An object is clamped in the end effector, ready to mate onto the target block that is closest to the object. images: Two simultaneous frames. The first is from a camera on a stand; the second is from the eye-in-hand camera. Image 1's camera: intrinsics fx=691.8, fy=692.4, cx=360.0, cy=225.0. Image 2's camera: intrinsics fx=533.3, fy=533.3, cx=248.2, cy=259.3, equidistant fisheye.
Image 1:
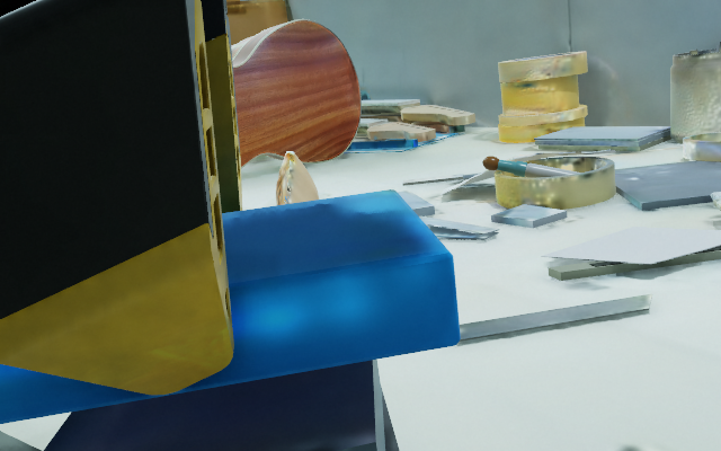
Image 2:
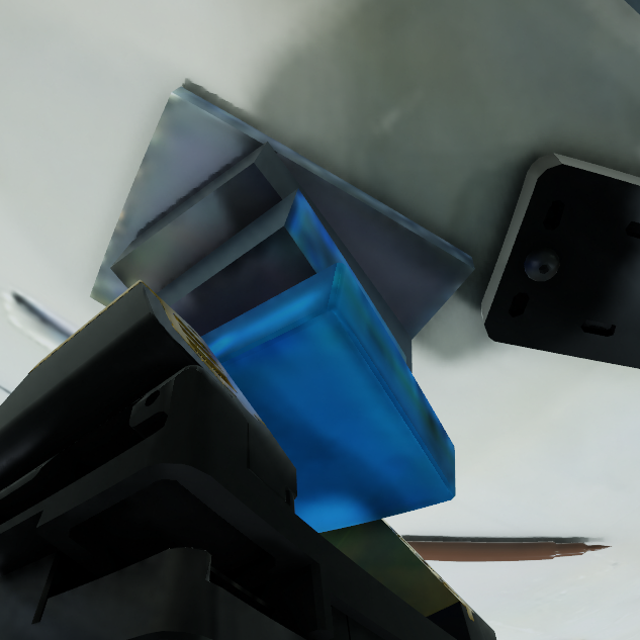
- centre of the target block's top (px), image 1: (225, 394)
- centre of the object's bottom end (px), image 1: (215, 325)
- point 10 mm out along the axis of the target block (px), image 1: (217, 352)
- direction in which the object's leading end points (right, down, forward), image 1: [0.12, 0.96, 0.24]
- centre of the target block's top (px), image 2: (255, 373)
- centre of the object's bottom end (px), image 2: (262, 421)
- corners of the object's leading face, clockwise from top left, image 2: (82, 391), (339, 259), (469, 441), (214, 512)
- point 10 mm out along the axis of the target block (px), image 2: (247, 396)
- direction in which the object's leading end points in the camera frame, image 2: [0.25, -0.50, 0.83]
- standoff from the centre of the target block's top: 13 mm
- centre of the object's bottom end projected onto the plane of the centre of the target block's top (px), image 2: (271, 389)
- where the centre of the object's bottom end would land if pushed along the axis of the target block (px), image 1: (225, 379)

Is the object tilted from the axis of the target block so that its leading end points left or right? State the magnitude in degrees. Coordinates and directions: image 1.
1° left

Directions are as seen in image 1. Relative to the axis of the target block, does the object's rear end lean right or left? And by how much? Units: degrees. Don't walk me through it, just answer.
1° right

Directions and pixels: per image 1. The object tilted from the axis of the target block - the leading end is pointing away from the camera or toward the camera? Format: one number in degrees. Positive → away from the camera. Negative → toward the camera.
1

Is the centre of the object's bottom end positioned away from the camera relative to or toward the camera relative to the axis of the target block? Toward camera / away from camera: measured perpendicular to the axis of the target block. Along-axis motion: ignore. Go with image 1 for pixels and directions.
away

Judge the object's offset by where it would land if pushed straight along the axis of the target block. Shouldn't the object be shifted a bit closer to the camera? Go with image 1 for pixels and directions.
Yes

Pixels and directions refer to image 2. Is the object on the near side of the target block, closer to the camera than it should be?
No

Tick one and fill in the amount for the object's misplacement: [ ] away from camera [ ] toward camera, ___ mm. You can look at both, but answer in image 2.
Away from camera, 5 mm
